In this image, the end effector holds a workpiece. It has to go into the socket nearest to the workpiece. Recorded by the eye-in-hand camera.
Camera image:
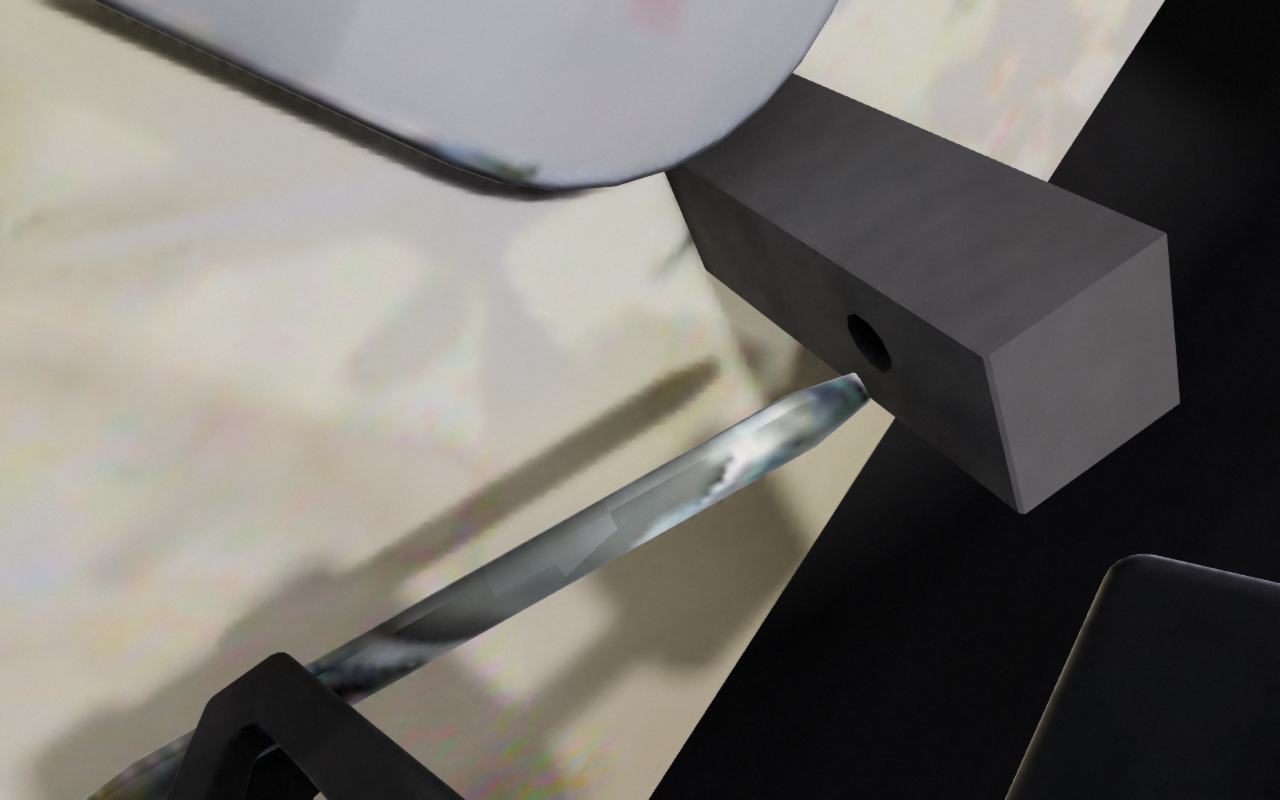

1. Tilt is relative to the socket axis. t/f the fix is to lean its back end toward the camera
true
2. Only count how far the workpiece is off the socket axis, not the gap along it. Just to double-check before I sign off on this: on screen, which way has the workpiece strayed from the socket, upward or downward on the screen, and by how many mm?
Downward, 5 mm
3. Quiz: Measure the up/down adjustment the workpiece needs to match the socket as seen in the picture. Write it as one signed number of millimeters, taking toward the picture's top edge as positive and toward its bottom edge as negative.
+5 mm
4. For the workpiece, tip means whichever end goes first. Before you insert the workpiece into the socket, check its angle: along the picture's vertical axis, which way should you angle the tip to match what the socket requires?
Up
